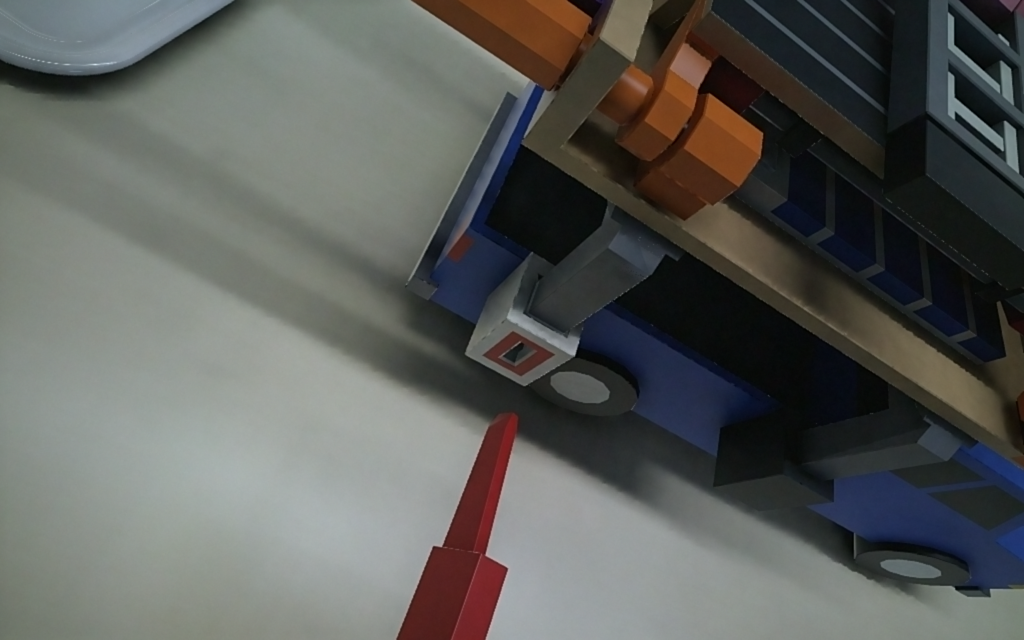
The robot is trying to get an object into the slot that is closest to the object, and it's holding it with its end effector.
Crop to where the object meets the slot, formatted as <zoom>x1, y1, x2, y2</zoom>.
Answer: <zoom>360, 280, 630, 550</zoom>
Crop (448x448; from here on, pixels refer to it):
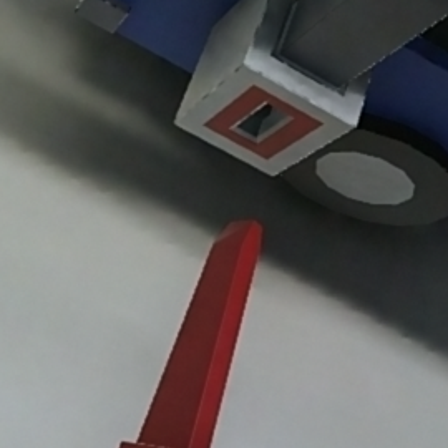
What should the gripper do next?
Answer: Roll the object 18 deg anticlockwise, as seen from its rear end. Shift the object 3 mm to the left and 3 mm away from the viewer. Then push it straight in.
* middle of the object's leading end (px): (245, 223)
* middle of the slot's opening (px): (261, 124)
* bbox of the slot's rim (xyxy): [232, 104, 291, 142]
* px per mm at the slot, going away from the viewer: 2.8
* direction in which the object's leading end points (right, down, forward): [0.32, -0.80, 0.51]
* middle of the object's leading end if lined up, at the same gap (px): (224, 222)
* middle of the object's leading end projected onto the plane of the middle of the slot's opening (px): (281, 123)
